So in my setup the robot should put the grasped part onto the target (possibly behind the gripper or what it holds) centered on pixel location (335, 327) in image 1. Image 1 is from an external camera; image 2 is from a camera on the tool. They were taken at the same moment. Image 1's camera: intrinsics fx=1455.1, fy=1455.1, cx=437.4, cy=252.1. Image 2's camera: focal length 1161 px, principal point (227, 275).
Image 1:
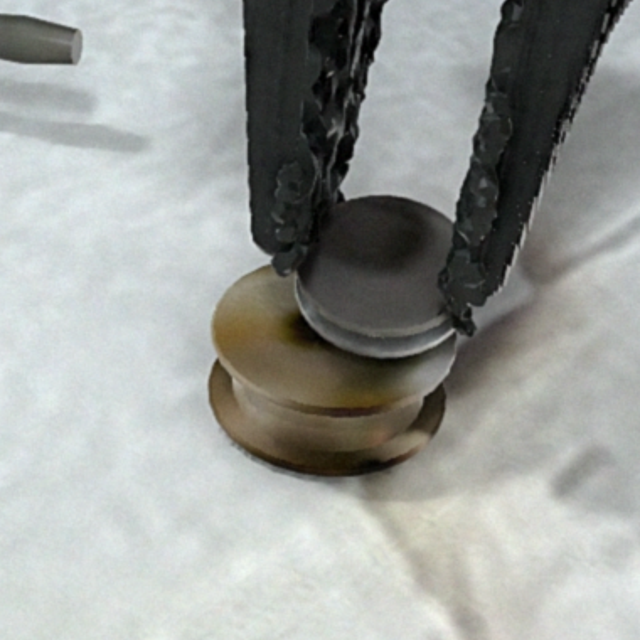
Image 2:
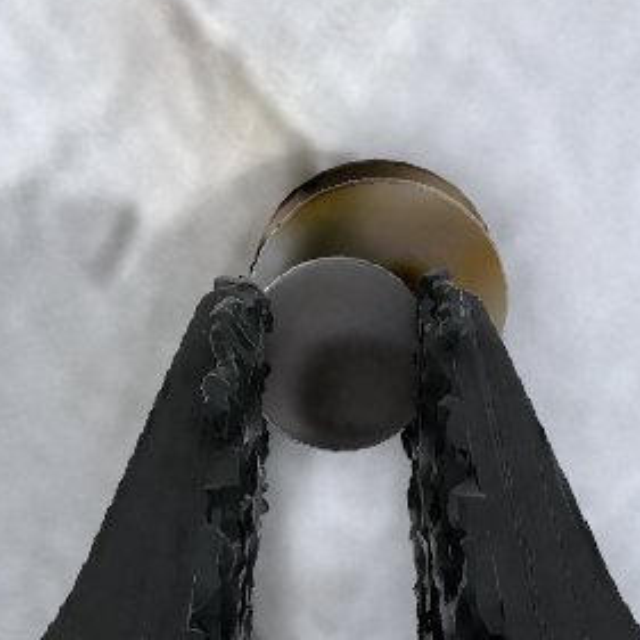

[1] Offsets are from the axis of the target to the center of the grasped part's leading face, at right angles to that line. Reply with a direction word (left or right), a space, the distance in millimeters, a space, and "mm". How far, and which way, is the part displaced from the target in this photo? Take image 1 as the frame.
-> right 4 mm

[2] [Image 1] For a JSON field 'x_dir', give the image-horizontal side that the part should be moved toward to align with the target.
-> left

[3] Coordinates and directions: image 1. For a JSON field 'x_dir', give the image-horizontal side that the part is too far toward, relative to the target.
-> right

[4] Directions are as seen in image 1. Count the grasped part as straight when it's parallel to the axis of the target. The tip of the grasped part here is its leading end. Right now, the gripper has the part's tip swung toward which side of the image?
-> Right

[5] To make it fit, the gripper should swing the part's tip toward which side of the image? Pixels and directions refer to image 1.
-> Left

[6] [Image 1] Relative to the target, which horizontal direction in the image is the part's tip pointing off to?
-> Right

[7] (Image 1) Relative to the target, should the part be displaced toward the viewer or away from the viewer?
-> Toward the viewer

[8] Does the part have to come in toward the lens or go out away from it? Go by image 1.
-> in

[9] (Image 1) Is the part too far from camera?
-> Yes

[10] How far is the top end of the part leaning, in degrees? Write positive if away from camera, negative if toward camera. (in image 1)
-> -14°

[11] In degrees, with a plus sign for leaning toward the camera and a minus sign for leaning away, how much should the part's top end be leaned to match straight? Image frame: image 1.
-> -14°
